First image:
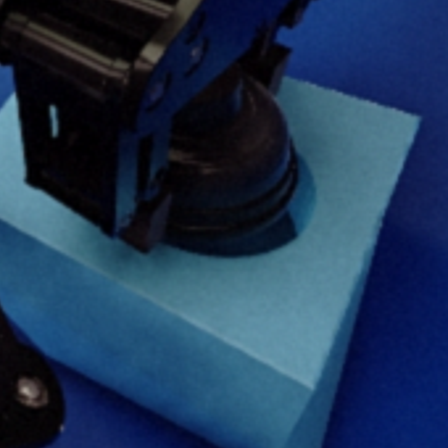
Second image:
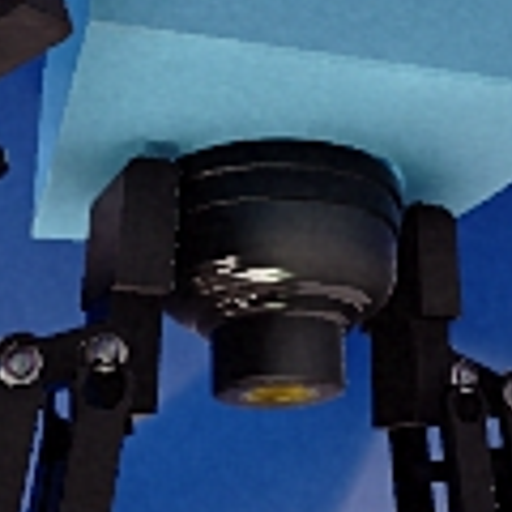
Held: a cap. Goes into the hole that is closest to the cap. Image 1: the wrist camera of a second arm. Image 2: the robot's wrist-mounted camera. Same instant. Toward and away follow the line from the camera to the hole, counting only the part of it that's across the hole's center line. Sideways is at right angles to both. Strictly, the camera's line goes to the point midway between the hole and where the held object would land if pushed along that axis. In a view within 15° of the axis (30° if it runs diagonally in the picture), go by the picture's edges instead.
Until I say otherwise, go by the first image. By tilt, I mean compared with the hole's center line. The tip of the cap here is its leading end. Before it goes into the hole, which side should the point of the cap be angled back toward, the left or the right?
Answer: It should be angled back toward the left.
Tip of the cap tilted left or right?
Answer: Right
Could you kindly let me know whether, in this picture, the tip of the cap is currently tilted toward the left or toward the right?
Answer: The tip is tilted toward the right.
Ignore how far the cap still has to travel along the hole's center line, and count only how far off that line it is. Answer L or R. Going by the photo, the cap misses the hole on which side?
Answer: L
